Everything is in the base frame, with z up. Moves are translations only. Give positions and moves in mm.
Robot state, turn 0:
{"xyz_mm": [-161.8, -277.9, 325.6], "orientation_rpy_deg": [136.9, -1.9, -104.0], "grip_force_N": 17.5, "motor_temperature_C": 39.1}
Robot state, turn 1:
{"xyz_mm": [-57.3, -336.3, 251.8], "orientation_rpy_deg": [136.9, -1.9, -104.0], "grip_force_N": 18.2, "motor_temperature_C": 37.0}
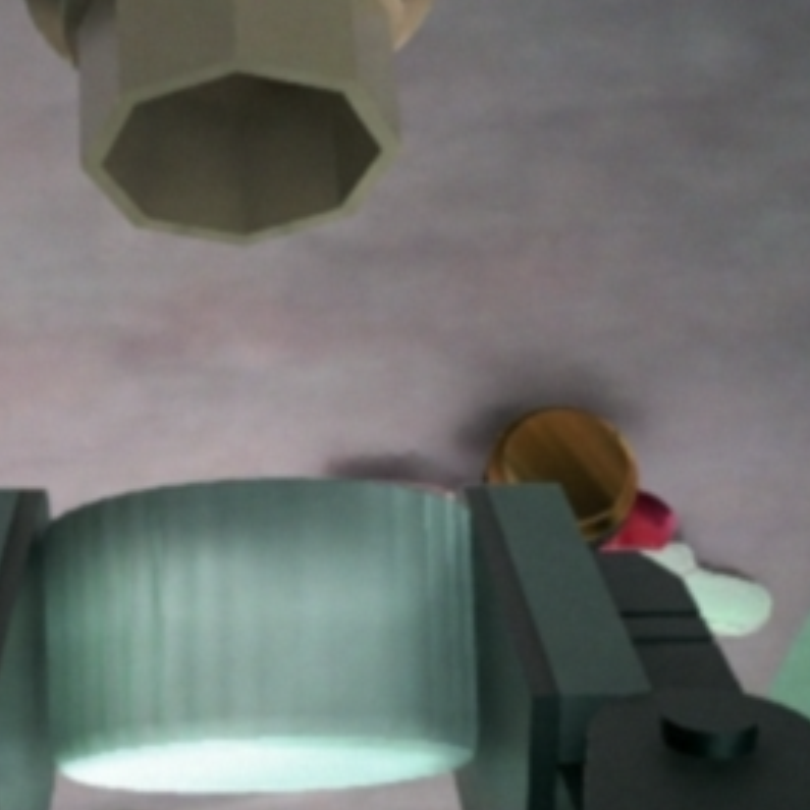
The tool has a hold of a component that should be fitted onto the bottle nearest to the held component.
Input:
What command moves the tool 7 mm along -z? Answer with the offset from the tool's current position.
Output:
[0.0, 0.0, -7.0]
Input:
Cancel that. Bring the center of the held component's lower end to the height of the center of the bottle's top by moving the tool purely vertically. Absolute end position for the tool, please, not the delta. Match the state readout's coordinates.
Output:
[-57.3, -336.3, 221.9]
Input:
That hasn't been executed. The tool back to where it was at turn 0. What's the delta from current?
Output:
[-104.5, 58.4, 73.8]
